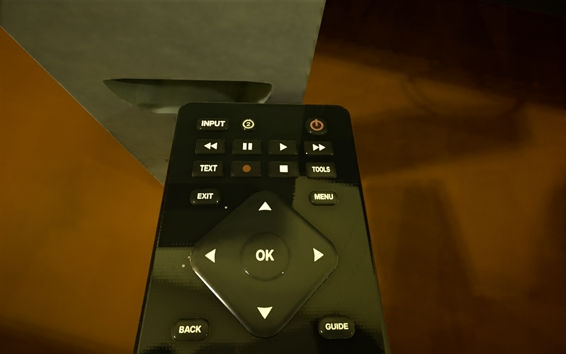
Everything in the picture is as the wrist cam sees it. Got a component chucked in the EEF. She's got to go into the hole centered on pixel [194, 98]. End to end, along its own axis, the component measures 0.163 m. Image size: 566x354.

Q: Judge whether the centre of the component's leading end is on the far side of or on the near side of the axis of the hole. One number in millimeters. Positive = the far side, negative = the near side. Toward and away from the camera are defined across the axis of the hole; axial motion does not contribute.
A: -6.4
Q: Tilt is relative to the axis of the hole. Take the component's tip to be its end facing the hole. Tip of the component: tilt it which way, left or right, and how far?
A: 1.8° to the left
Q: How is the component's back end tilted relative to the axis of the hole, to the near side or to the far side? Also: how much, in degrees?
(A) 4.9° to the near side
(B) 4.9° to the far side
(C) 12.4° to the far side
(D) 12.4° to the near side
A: D
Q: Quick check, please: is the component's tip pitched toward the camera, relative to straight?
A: No
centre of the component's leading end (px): (265, 121)
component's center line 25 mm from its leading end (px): (264, 183)
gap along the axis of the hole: 10.8 mm
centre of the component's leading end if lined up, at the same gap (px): (192, 125)
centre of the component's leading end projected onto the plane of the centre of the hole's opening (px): (265, 94)
